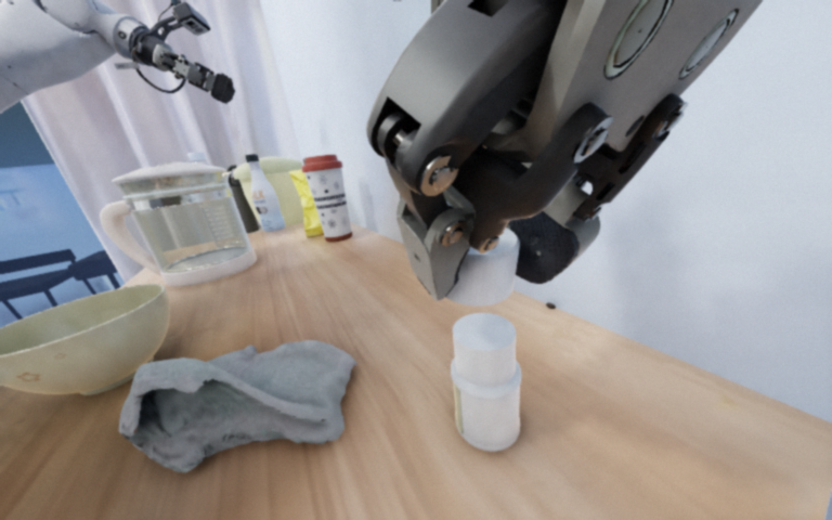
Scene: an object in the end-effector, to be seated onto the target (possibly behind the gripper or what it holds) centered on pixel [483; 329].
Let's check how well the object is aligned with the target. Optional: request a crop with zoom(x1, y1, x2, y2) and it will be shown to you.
zoom(400, 250, 560, 410)
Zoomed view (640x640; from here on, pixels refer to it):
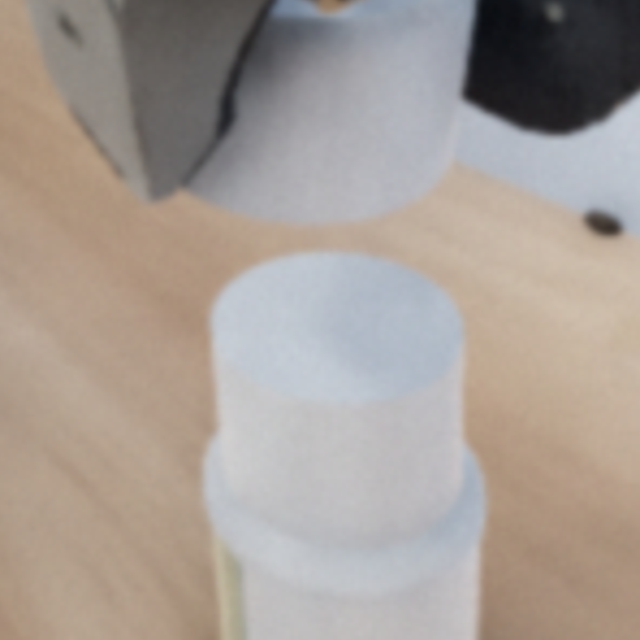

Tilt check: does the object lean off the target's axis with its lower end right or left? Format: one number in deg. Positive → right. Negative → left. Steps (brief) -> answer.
Lower end at (293, 126)
10 mm back along its center line: (297, 54)
If it were straight, that would be at (289, 49)
The difference has a component of 8.1 px right
At about 8.78 px/mm, that's 8.1 / 8.78 = 0.9 mm
Its tail end leans asin(0.9 / 10) = 5° that way, so its lower end points left
So: -5

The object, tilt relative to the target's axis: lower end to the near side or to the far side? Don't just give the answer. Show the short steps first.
If it were straight, the object would be seen about 64° from end-on
It's seen about 56° from end-on
Its tail end leans 64 - 56 = 8° to the near side, so its lower end points to the far side
So: Far side

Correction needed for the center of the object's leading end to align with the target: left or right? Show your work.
Lower end at (293, 126), target at (333, 319)
Gap along the axis ≈ 29.0 mm
Pushed straight on, it lands at (303, 327)
Its miss has a component of 30.5 px left
Scale that way ≈ 7.86 px/mm
Offset = 30.5 / 7.86 = 3.9 mm
So: Right
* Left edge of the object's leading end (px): (141, 118)
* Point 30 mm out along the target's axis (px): (325, 111)
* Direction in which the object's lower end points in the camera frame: [0.06, 0.87, 0.49]
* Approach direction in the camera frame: [0.12, 0.93, 0.35]
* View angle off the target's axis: 54 deg
